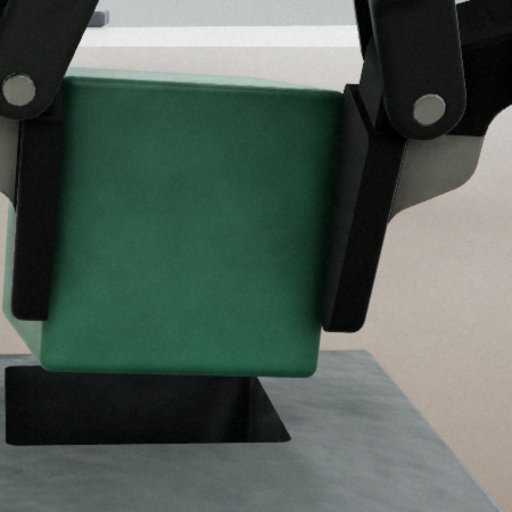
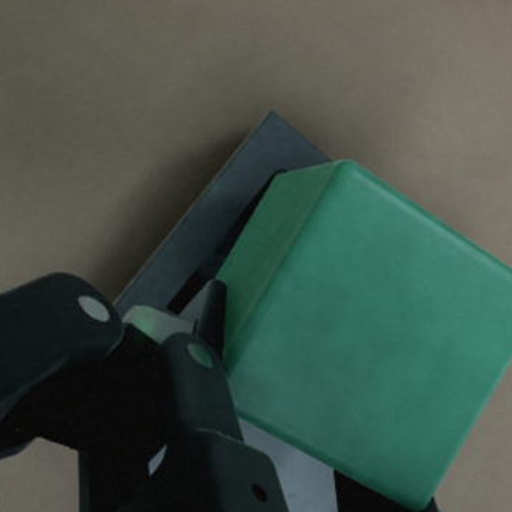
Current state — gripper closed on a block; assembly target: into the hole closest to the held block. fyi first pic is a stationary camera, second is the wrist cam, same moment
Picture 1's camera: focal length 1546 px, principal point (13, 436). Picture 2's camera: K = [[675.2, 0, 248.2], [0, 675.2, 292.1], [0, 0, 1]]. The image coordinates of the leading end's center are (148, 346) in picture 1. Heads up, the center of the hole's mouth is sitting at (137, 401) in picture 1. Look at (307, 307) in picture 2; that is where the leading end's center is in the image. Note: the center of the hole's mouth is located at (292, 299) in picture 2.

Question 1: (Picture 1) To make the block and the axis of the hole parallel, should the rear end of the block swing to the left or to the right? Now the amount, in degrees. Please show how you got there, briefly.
Leading end at (148, 346)
30 mm back along its center line: (162, 186)
If it were straight, that would be at (151, 188)
The difference has a component of 10.7 px to the right
At about 5.49 px/mm, that's 10.7 / 5.49 = 1.9 mm
Its rear end leans asin(1.9 / 30) = 4° that way, so its leading end points to the left
Answer: 4 deg left
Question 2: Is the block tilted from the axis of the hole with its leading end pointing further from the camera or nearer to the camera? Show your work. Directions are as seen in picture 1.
Leading end at (148, 346)
30 mm back along its center line: (162, 186)
If it were straight, that would be at (151, 188)
The difference has a component of 1.8 px further from the camera
At about 0.92 px/mm, that's 1.8 / 0.92 = 2.0 mm
Its rear end leans asin(2.0 / 30) = 4° that way, so its leading end points nearer to the camera
Answer: Nearer
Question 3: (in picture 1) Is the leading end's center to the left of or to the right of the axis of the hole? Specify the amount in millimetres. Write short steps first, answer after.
Leading end at (148, 346), hole at (137, 401)
Gap along the axis ≈ 10.5 mm
Pushed straight in, it lands at (147, 400)
Its miss has a component of 10.4 px to the right
Scale that way ≈ 5.26 px/mm
Offset = 10.4 / 5.26 = 2.0 mm
Answer: 2.0 mm right
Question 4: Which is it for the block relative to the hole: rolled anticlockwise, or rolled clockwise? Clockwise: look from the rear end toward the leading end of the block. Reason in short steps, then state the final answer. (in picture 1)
Across its leading end, its midline runs from (19, 343) to (274, 350)
Matched to the hole, that would run from (17, 339) to (279, 354)
So it's rolled about 8° anticlockwise
Answer: Anticlockwise
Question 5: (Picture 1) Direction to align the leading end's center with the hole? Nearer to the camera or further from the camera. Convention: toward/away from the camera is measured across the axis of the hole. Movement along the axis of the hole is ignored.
Nearer
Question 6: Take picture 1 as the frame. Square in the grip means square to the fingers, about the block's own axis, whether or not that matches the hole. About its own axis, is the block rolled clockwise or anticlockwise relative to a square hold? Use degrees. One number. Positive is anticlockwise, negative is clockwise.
7
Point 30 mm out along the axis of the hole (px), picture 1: (139, 245)
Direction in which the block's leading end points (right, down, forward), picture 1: [-0.06, 0.96, 0.26]
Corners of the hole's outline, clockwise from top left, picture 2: (280, 165), (420, 284), (304, 426), (159, 314)
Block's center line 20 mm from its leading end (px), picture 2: (333, 320)
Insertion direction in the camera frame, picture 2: [-0.12, -0.12, 0.99]
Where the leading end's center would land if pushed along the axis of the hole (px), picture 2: (299, 302)
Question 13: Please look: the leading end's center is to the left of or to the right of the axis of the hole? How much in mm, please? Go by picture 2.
1.9 mm right
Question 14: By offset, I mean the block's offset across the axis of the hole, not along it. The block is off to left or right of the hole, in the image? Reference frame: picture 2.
Right
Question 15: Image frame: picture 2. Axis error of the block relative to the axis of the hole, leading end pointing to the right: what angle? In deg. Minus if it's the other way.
-5
